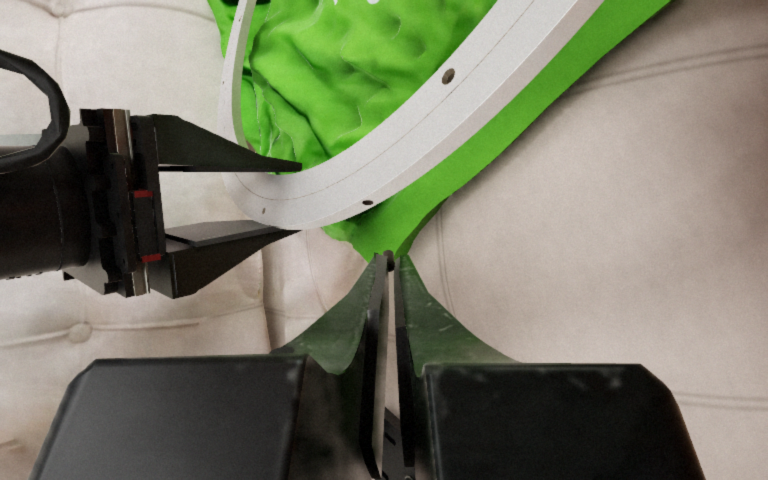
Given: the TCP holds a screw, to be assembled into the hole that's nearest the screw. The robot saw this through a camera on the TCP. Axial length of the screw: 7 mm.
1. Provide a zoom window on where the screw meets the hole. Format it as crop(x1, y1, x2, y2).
crop(310, 170, 450, 310)
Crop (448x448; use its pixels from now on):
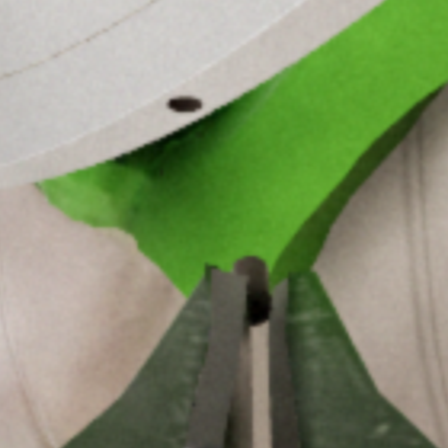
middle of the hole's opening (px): (185, 104)
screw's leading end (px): (249, 269)
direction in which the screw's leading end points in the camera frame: [-0.04, -0.67, 0.74]
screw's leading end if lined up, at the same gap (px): (184, 280)
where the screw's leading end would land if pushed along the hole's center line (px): (246, 90)
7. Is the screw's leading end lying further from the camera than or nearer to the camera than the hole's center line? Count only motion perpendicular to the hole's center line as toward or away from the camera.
nearer
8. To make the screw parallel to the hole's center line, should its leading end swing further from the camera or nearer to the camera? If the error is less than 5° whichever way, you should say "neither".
nearer
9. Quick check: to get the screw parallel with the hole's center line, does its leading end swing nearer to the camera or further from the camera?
nearer
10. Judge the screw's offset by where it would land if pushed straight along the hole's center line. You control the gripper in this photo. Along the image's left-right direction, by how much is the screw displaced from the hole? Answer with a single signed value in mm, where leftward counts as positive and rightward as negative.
-7.5 mm
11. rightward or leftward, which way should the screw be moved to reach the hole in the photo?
leftward
